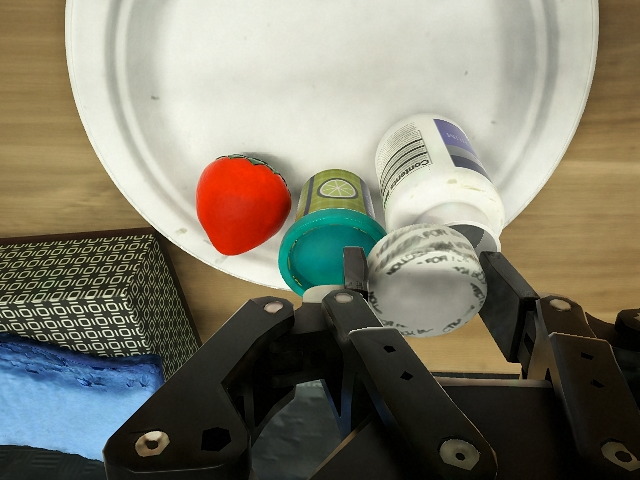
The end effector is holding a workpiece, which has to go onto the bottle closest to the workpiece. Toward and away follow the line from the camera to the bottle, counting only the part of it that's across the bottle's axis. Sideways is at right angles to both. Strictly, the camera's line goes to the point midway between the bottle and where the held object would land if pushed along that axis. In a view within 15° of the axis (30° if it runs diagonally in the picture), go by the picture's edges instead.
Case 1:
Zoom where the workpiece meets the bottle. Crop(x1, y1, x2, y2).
crop(270, 90, 580, 400)
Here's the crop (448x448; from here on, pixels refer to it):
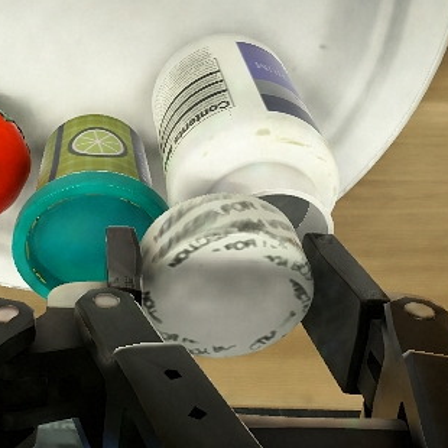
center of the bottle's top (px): (269, 241)
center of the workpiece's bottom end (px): (216, 254)
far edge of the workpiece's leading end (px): (234, 307)
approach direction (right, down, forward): [0.02, -0.59, 0.81]
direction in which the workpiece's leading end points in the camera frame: [0.03, -0.59, 0.81]
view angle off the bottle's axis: 41°
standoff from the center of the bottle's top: 2.6 mm
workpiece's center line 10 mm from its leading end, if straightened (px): (222, 281)
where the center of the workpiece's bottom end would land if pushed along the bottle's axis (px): (214, 247)
